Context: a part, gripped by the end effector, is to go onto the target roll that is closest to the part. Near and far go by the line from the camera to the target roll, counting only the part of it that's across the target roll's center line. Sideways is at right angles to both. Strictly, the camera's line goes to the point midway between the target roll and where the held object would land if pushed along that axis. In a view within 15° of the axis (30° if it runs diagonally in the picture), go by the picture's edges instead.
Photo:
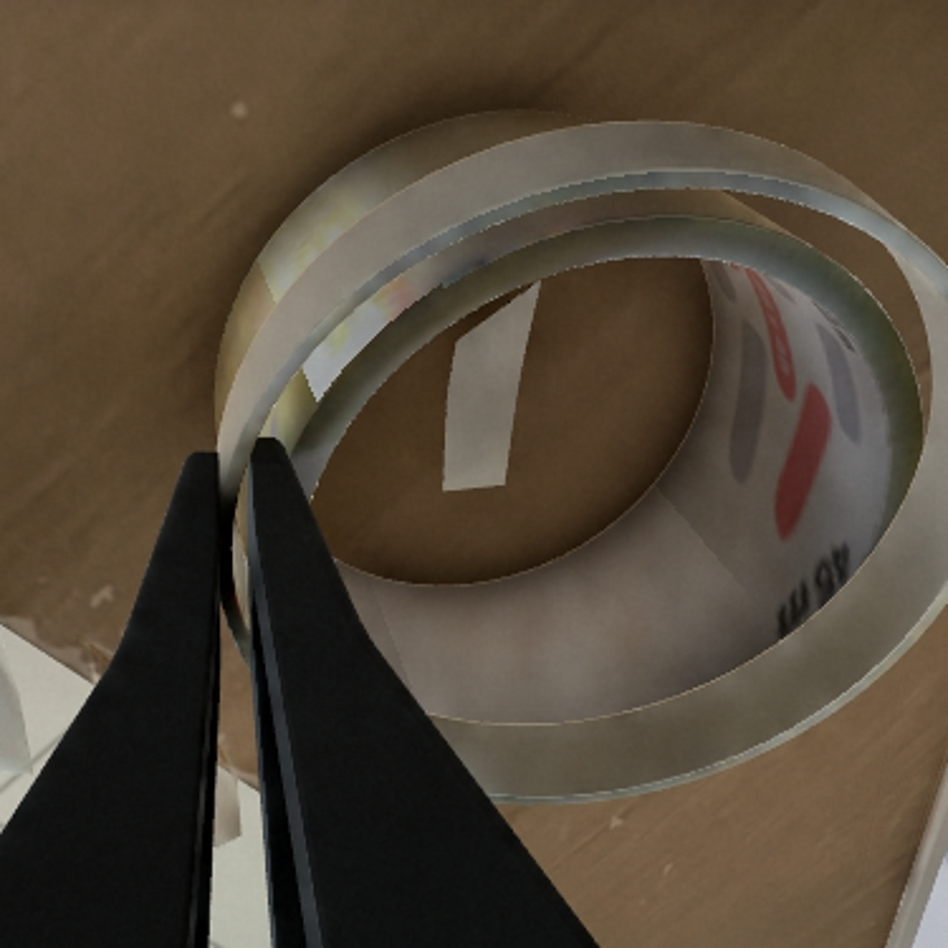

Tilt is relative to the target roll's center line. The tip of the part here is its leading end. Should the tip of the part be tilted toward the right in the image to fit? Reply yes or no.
no

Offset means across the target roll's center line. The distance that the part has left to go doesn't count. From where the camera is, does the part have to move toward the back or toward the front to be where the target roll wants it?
back

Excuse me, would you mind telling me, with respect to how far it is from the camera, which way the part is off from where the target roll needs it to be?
Too near the camera

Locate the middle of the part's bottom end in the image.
[578, 481]

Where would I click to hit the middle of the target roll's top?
[600, 551]

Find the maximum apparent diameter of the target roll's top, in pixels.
710

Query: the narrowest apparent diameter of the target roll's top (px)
534

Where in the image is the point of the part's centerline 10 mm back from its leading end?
[600, 534]

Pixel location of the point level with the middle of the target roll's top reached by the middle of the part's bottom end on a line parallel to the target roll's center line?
[557, 453]
